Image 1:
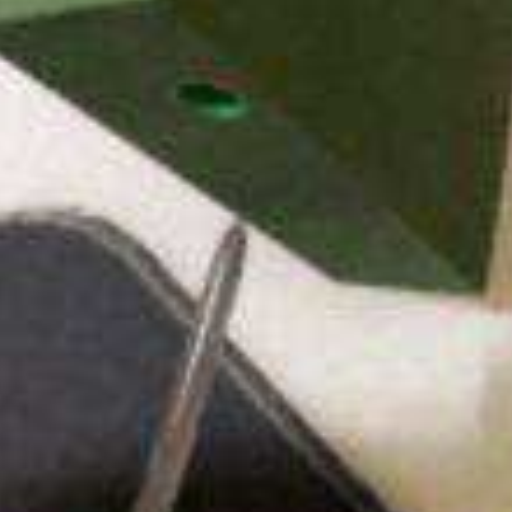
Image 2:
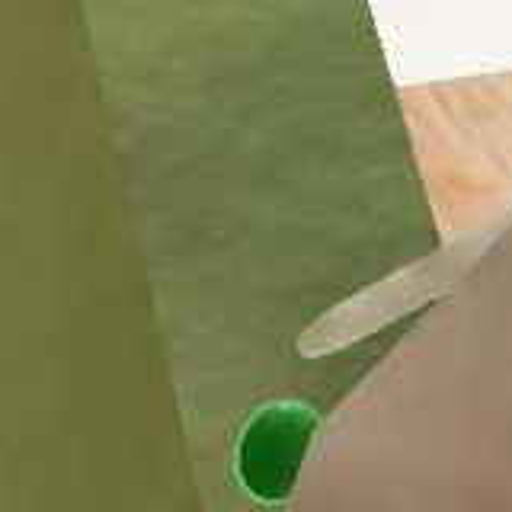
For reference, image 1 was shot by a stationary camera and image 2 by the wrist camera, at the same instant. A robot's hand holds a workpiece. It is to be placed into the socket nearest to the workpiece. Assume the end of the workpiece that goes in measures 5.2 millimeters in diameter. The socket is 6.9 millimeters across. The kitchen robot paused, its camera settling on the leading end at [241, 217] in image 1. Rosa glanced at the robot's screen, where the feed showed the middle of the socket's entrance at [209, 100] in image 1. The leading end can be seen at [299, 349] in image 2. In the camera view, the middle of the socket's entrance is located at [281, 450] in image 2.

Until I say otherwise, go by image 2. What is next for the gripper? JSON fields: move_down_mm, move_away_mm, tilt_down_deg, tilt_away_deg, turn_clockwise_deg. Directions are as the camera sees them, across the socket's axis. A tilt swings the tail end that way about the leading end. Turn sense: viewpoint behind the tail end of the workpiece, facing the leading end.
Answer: {"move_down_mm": 6.3, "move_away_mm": 2.0, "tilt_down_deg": 0, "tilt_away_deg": -2, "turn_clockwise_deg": 0}
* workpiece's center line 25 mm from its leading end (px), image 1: [162, 478]
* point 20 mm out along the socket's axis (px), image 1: [151, 307]
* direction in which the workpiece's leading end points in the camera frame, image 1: [0.30, -0.91, 0.29]
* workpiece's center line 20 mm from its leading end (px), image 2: [462, 259]
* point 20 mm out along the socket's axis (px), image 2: [431, 376]
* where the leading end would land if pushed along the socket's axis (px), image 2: [234, 384]
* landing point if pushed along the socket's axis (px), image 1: [263, 128]
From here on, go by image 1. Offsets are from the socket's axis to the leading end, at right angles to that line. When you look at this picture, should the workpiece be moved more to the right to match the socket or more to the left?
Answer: left
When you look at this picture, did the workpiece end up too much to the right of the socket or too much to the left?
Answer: right
